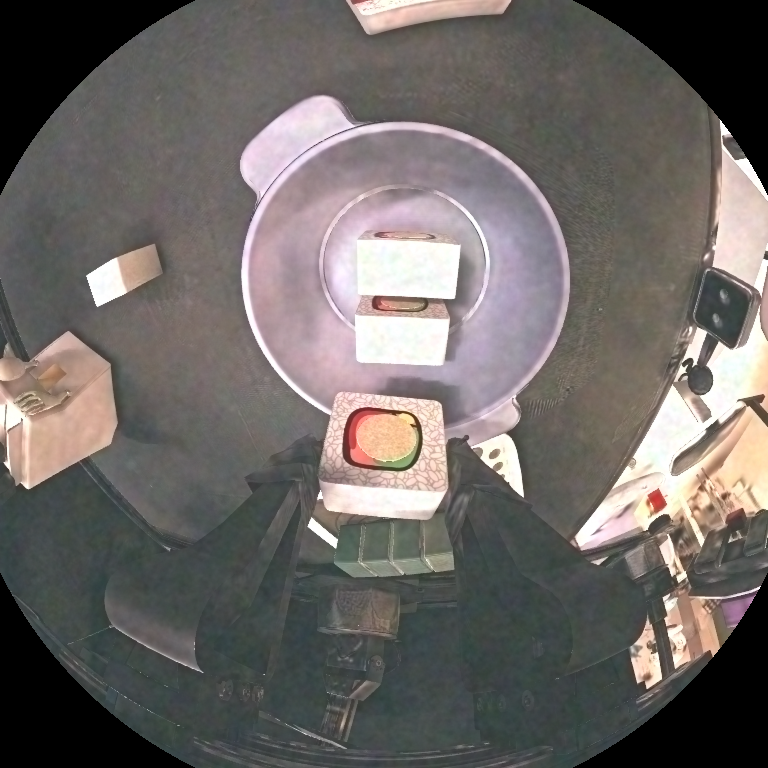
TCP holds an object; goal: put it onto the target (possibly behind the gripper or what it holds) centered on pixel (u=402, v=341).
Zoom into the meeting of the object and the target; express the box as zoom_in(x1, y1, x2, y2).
zoom_in(260, 250, 510, 500)
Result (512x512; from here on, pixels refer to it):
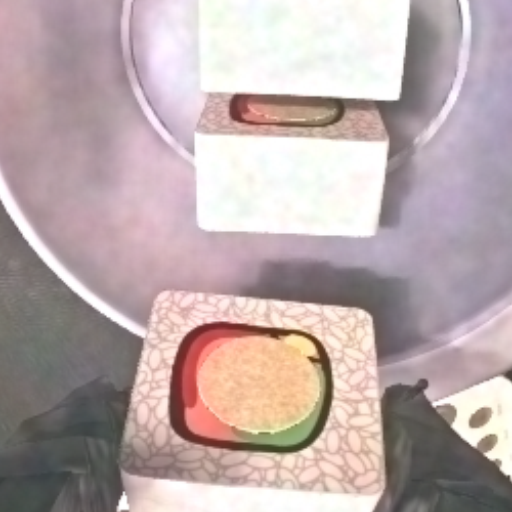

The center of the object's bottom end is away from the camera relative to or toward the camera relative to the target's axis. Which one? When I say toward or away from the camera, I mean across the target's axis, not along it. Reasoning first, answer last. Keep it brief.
Leading end at (267, 241), target at (291, 188)
Gap along the axis ≈ 6.4 mm
Pushed straight on, it lands at (268, 224)
Its miss has a component of 37.7 px away from the camera
Scale that way ≈ 4.42 px/mm
Offset = 37.7 / 4.42 = 8.5 mm
Final answer: Away

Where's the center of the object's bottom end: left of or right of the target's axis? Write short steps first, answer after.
Leading end at (267, 241), target at (291, 188)
Gap along the axis ≈ 6.4 mm
Pushed straight on, it lands at (268, 224)
Its miss has a component of 21.4 px left
Scale that way ≈ 5.04 px/mm
Offset = 21.4 / 5.04 = 4.2 mm
Final answer: Left

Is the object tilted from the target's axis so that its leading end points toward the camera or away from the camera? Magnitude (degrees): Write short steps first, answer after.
If it were straight, the object would be seen about 32° from end-on
It's seen about 39° from end-on
Its back end leans 39 - 32 = 7° away from the camera, so its leading end points toward the camera
Final answer: 7° toward

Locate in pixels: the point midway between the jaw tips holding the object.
(255, 398)

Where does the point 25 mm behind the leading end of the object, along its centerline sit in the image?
(259, 338)

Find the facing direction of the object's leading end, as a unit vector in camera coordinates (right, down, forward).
[0.07, -0.67, 0.74]

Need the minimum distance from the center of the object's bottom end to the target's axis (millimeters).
9.5
